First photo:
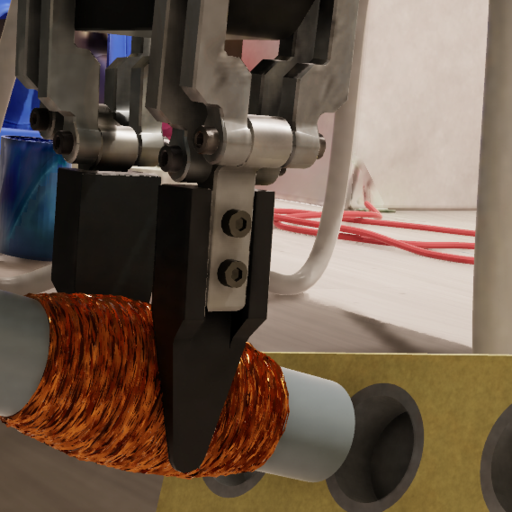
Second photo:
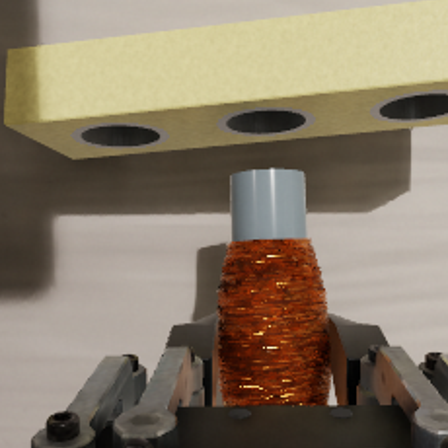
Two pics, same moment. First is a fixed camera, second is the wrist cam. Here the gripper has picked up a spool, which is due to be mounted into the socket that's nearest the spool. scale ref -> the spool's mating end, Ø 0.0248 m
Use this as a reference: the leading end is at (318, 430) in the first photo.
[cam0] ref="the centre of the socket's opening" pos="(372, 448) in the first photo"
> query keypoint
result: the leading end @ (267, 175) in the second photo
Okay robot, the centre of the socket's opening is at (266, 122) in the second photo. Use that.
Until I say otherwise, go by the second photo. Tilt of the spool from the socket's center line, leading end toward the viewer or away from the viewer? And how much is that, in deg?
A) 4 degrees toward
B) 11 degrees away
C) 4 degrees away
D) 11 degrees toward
A
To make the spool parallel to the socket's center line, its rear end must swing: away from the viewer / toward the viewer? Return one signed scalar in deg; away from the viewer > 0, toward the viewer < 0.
-4
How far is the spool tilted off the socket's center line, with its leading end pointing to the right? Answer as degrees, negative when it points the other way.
1
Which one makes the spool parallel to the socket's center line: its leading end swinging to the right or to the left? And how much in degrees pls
1 degree left
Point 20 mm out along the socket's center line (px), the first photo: (315, 429)
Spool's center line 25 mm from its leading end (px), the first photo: (239, 411)
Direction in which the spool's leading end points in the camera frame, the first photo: [0.77, 0.25, 0.58]
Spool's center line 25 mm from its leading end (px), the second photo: (269, 250)
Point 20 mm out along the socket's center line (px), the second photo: (269, 180)
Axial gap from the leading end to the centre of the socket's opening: 18 mm
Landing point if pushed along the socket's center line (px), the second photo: (264, 122)
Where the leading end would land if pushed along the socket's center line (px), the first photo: (370, 448)
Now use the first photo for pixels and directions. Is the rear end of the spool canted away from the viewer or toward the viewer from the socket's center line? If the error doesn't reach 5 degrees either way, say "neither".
neither
